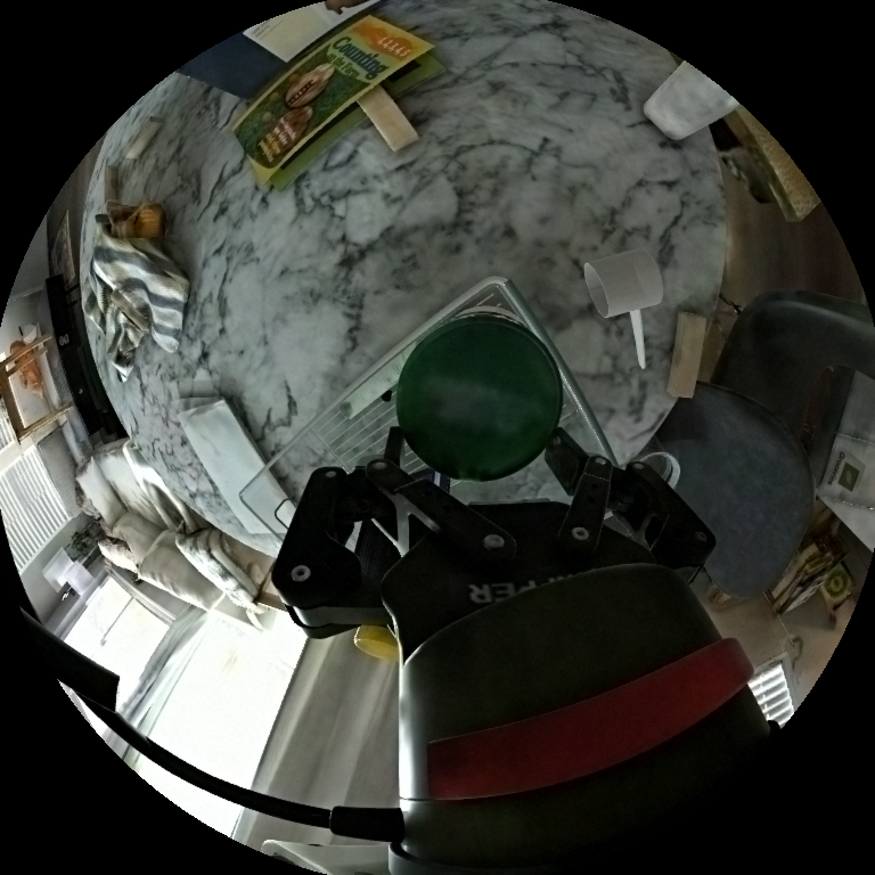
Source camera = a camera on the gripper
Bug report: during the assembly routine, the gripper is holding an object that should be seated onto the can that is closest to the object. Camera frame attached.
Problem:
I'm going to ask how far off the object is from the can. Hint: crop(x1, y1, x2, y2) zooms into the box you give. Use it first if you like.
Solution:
crop(370, 280, 620, 530)
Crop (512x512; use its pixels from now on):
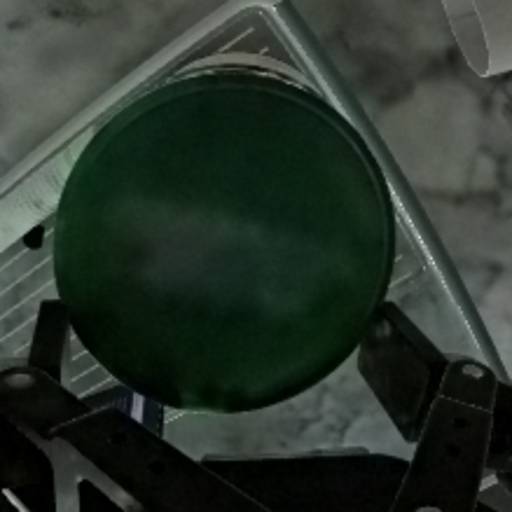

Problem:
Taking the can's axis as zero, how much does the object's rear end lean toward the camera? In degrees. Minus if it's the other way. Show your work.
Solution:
Leading end at (228, 249)
10 mm back along its center line: (236, 261)
If it were straight, that would be at (226, 266)
The difference has a component of 5.5 px toward the camera
At about 3.88 px/mm, that's 5.5 / 3.88 = 1.4 mm
Its rear end leans asin(1.4 / 10) = 8° that way, so its leading end points away from the camera
=> 8

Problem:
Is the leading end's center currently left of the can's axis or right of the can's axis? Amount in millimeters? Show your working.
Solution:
Leading end at (228, 249), can at (233, 200)
Gap along the axis ≈ 45.4 mm
Pushed straight on, it lands at (234, 195)
Its miss has a component of 0.7 px right
Scale that way ≈ 3.17 px/mm
Offset = 0.7 / 3.17 = 0.2 mm
=> 0.2 mm right

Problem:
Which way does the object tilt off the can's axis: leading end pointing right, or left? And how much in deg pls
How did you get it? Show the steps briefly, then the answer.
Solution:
Leading end at (228, 249)
10 mm back along its center line: (236, 261)
If it were straight, that would be at (226, 266)
The difference has a component of 9.0 px right
At about 4.24 px/mm, that's 9.0 / 4.24 = 2.1 mm
Its rear end leans asin(2.1 / 10) = 12° that way, so its leading end points left
=> 12° left

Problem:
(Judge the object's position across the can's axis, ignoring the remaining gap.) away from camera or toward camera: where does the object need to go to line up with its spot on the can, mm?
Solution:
away from camera, 1.7 mm

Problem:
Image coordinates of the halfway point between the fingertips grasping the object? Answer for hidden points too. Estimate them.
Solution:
(215, 316)

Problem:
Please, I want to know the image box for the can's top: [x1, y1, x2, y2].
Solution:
[98, 63, 367, 319]

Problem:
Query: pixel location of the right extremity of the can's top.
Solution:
(367, 218)

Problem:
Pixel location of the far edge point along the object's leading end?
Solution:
(212, 404)

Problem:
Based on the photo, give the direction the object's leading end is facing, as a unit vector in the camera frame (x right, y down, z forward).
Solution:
[-0.05, -0.37, 0.93]

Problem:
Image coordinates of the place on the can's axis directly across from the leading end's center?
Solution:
(226, 256)
